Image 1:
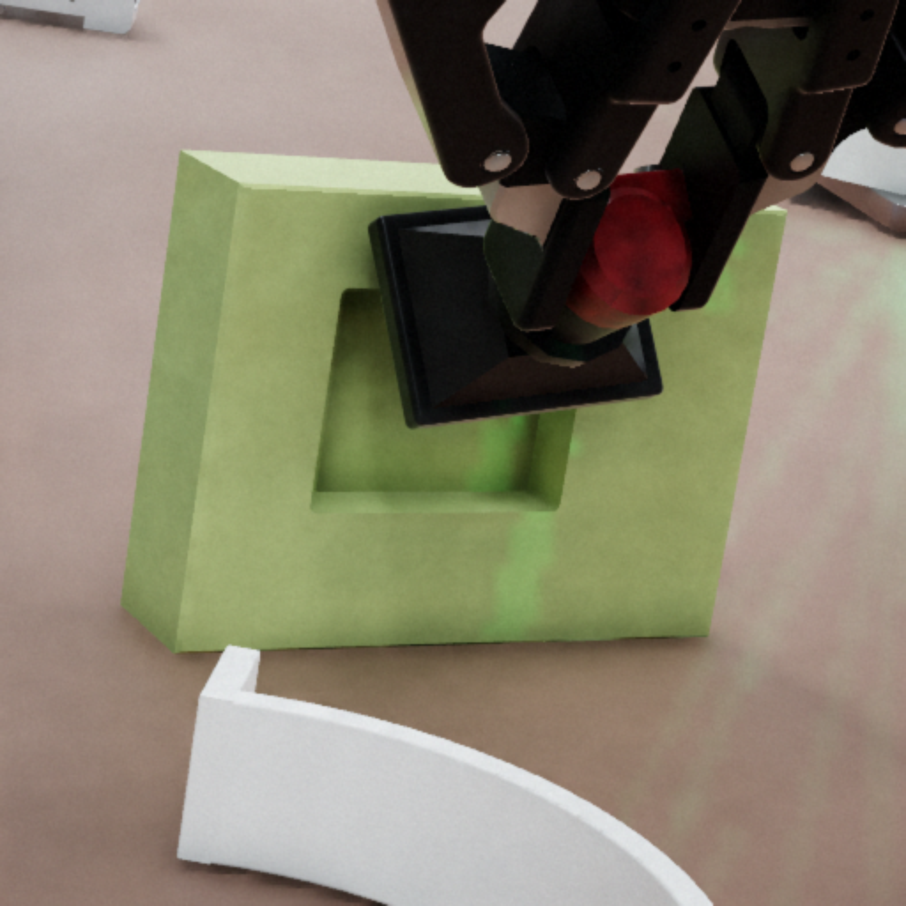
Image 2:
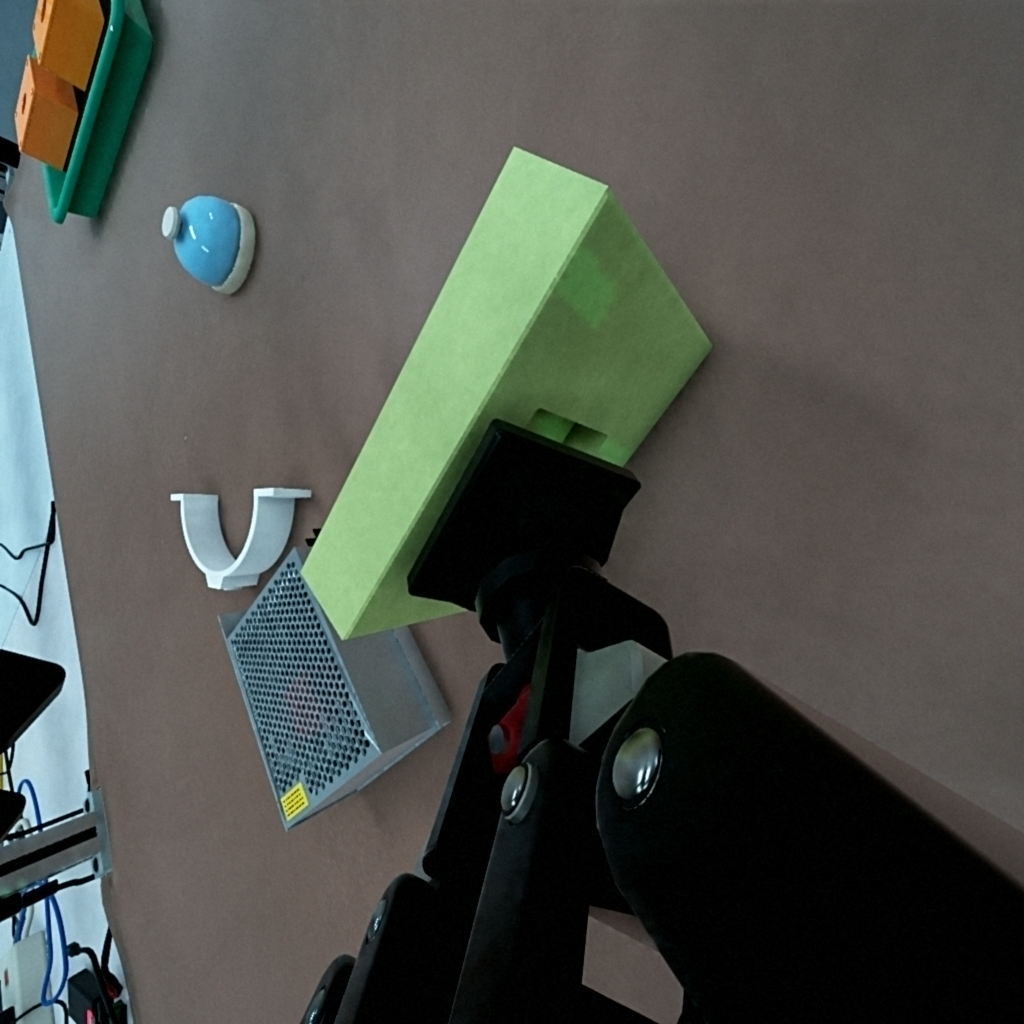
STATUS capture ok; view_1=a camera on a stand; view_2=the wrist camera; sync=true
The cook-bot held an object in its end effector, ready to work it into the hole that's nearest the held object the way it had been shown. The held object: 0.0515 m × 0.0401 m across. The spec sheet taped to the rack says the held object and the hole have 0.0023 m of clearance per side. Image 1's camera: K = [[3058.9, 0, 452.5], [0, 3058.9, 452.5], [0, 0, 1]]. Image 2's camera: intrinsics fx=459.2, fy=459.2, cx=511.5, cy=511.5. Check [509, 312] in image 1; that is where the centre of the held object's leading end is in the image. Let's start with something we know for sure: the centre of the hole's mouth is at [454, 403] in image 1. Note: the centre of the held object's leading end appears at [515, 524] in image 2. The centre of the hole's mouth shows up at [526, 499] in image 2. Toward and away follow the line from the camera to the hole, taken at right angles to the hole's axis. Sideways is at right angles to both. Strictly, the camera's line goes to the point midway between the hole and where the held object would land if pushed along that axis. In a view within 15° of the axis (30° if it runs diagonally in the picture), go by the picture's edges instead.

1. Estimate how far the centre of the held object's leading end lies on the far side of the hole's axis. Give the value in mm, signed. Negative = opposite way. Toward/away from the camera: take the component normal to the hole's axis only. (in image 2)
-21
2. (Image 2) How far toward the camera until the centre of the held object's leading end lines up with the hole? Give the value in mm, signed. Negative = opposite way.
-21
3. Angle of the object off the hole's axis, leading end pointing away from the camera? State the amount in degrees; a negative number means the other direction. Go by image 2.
25
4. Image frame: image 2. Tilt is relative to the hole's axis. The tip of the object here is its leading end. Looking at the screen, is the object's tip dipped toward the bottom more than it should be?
No
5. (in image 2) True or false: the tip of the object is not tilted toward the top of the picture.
False
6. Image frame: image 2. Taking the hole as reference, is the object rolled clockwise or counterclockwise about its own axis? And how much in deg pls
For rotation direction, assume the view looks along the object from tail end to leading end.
counterclockwise, 8 degrees
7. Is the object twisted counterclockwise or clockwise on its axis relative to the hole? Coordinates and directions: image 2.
counterclockwise
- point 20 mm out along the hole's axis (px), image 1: [503, 434]
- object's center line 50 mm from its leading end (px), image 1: [620, 243]
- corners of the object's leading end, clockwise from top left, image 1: [364, 223], [609, 198], [651, 399], [404, 432]
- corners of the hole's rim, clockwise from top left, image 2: [538, 406], [609, 435], [518, 561], [432, 572]
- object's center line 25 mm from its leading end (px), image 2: [540, 600]
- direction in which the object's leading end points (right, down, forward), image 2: [-0.21, -0.63, 0.75]
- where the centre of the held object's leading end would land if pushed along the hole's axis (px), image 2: [484, 493]
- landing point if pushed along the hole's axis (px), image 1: [475, 294]
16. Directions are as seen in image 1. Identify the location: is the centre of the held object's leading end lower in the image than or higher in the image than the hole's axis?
higher
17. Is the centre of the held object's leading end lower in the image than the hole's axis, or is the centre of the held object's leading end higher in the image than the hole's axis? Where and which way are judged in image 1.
higher
